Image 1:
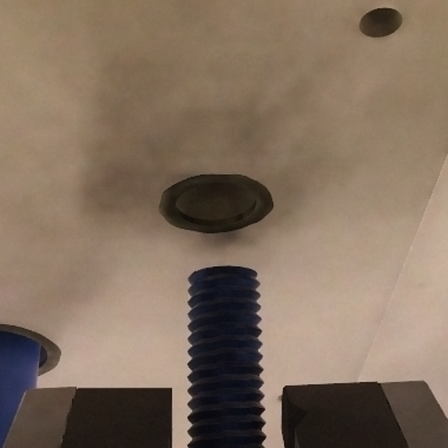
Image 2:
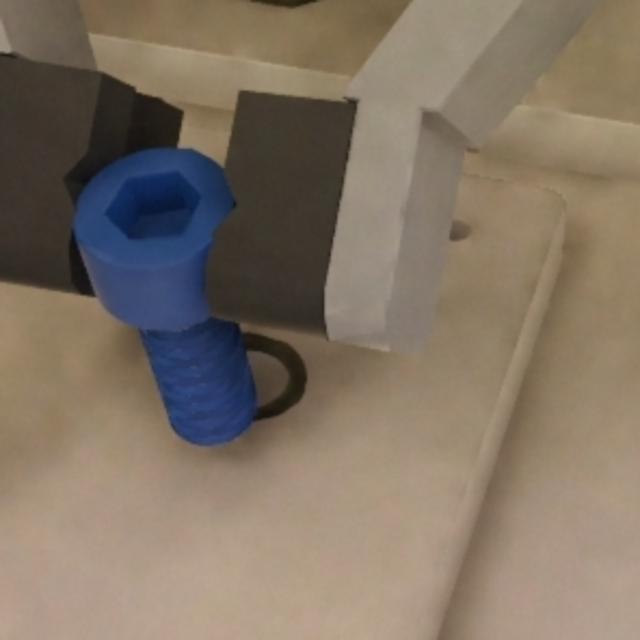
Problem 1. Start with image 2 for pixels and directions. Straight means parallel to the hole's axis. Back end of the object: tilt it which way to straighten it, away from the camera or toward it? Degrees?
Away from the camera, 10°

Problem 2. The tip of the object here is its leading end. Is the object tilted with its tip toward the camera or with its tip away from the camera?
It's tilted 10° with its tip away from the camera.

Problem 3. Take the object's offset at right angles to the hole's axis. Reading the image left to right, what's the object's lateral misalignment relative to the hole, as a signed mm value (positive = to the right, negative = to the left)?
-2.9 mm

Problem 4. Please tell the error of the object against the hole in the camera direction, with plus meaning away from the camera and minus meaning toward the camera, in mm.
-8.2 mm

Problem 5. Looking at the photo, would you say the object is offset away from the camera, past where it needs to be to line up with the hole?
No

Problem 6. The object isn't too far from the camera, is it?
No, it isn't.

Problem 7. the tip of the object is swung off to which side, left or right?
right

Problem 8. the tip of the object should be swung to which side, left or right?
left

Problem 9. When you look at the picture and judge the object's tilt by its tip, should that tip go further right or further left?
The tip should go further left.
